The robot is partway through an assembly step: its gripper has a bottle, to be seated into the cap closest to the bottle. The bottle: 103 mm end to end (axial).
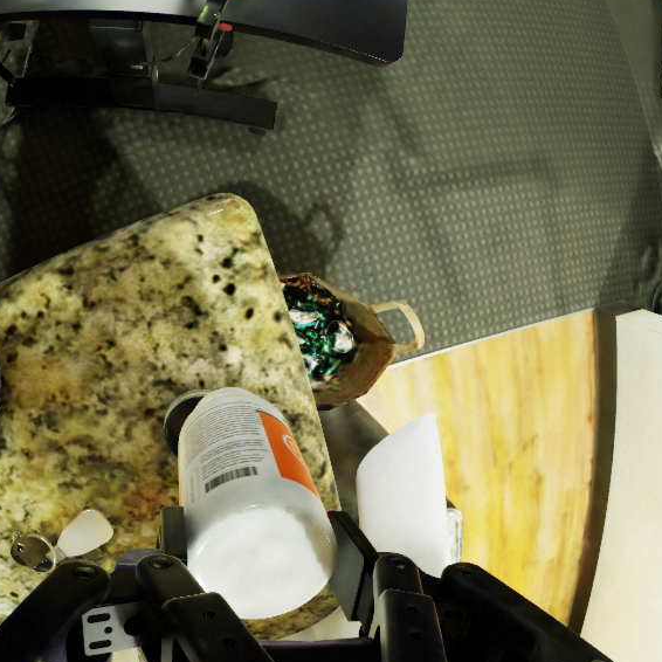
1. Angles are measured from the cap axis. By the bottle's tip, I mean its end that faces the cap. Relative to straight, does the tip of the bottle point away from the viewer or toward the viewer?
toward

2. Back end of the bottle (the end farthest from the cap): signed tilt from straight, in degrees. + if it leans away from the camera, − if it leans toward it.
5°

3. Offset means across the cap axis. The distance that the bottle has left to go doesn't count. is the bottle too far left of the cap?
no

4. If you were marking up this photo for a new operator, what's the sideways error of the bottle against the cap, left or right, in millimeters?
Right, 14.6 mm

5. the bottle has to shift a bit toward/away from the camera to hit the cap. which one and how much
away, 9.1 mm

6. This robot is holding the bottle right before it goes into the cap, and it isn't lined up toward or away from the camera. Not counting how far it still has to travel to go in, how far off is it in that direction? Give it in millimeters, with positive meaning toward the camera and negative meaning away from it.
+9.1 mm

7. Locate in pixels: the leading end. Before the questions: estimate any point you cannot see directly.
(229, 422)

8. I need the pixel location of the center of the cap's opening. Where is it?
(202, 432)

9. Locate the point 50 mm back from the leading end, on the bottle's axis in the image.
(242, 477)

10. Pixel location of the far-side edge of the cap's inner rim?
(208, 464)

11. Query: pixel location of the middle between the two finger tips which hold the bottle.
(253, 530)

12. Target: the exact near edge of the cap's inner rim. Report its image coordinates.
(195, 399)

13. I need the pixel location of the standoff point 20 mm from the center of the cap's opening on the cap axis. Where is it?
(203, 448)

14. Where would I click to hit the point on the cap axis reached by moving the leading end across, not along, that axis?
(203, 444)

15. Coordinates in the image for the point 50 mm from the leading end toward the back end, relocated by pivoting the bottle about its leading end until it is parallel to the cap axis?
(241, 467)
